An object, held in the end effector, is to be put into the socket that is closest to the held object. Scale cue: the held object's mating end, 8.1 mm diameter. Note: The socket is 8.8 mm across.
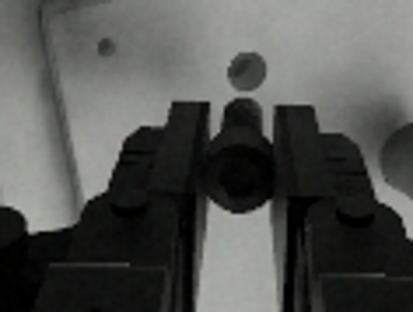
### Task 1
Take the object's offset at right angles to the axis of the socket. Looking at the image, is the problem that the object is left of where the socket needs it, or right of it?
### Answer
It's left of it.

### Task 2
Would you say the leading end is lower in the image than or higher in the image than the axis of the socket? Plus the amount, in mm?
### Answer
lower, 4.3 mm

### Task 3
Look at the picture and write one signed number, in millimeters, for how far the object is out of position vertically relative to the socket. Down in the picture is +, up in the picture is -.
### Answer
+4.3 mm

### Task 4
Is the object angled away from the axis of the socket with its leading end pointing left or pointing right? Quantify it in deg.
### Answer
right, 22 deg

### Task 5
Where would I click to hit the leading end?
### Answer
(243, 115)

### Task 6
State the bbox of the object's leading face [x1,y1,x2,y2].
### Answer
[222, 96, 263, 135]

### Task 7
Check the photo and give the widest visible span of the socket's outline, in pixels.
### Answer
42 px

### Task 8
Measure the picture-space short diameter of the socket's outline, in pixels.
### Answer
36 px

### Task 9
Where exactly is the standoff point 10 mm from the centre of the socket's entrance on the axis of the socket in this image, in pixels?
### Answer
(265, 87)

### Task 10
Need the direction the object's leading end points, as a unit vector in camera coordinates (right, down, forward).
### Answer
[0.05, -0.20, 0.98]

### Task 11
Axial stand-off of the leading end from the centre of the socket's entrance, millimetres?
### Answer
12.9 mm

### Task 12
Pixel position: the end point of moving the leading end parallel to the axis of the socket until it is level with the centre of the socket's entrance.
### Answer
(221, 94)
